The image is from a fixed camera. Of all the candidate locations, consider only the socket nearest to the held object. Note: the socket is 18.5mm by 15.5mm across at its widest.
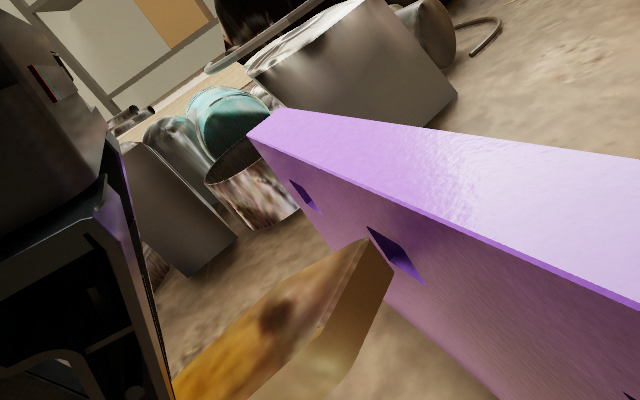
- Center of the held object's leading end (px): [380, 252]
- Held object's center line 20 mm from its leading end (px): [325, 306]
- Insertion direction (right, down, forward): [0.76, -0.63, 0.16]
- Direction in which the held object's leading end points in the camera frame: [0.73, -0.66, 0.15]
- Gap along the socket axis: 3.4 mm
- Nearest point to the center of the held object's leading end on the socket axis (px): [385, 262]
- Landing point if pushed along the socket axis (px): [390, 244]
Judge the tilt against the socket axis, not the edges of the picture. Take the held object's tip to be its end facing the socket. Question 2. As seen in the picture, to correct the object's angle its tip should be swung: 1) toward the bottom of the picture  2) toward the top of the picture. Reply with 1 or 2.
1
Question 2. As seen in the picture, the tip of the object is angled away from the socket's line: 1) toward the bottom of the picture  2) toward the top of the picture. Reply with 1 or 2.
2
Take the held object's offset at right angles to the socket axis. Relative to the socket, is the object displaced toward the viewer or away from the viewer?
Toward the viewer
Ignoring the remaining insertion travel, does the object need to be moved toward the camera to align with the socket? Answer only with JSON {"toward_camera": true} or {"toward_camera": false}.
{"toward_camera": false}
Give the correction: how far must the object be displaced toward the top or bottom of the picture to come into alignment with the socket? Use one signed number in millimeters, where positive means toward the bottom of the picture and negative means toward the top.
+2.8 mm
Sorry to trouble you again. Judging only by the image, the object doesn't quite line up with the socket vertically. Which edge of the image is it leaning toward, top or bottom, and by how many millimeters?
Top, 2.8 mm
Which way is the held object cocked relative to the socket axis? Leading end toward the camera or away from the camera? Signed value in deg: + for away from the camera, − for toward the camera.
-1.1
